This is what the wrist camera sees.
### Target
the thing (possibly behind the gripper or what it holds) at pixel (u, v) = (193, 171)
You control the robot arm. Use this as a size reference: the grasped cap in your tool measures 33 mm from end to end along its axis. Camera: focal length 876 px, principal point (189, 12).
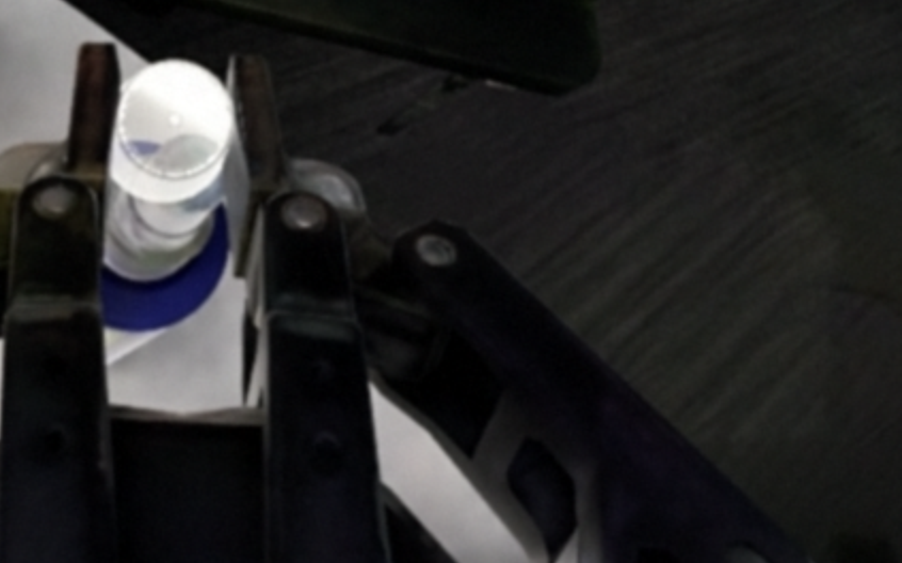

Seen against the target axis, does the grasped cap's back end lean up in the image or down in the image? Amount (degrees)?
Down, 15 degrees
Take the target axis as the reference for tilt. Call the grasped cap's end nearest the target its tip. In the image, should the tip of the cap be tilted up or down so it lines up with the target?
down
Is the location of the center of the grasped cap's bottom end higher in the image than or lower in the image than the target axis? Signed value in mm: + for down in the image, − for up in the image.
-5.7
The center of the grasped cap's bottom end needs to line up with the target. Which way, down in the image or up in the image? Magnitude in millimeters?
Down, 5.7 mm
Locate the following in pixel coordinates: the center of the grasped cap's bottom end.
(164, 135)
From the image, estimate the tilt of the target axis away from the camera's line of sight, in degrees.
24 degrees
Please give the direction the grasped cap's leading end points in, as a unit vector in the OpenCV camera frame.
[-0.09, 0.22, 0.97]
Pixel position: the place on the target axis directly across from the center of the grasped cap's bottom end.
(199, 165)
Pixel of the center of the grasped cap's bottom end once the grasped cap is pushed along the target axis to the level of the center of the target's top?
(158, 142)
